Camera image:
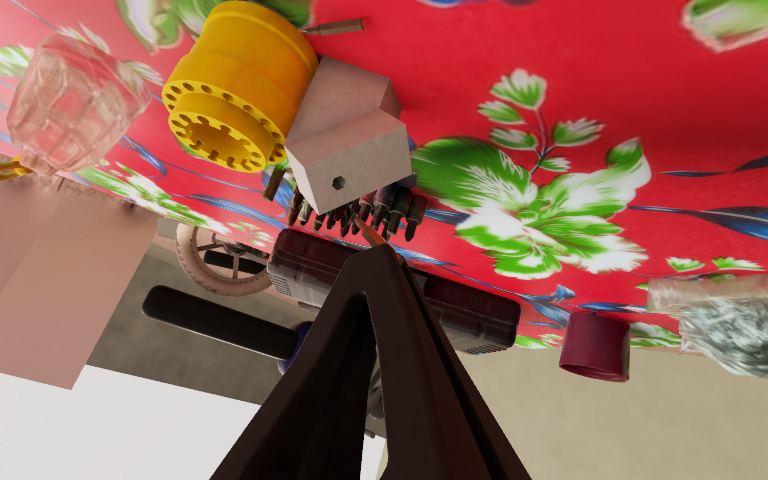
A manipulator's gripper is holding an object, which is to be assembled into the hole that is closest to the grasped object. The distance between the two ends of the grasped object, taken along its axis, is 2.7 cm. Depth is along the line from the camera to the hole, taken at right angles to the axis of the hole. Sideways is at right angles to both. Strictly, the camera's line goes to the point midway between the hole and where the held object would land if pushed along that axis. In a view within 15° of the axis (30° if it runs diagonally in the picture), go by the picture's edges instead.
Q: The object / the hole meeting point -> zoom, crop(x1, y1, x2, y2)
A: crop(300, 160, 400, 260)
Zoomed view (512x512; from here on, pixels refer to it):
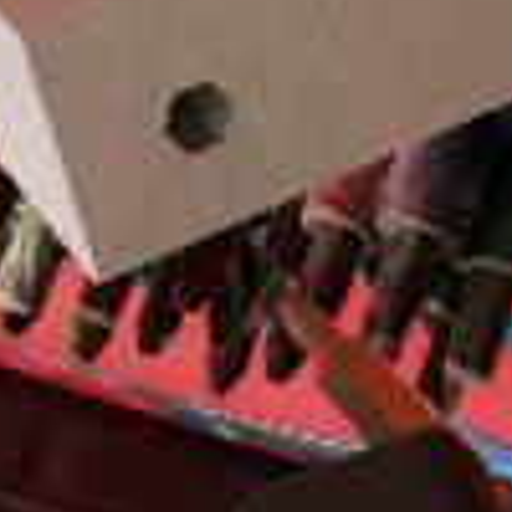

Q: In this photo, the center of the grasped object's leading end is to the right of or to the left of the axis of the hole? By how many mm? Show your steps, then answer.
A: Leading end at (285, 300), hole at (199, 118)
Gap along the axis ≈ 23.6 mm
Pushed straight in, it lands at (142, 144)
Its miss has a component of 58.9 px left
Scale that way ≈ 14.01 px/mm
Offset = 58.9 / 14.01 = 4.2 mm
So: left, 4.2 mm

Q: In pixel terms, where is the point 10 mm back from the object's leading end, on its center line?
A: (357, 378)

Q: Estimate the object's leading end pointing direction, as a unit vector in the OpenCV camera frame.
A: [-0.48, -0.50, 0.72]

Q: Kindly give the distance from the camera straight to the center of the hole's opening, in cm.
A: 15.4 cm

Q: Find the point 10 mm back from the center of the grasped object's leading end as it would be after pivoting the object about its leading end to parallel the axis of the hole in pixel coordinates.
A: (357, 378)
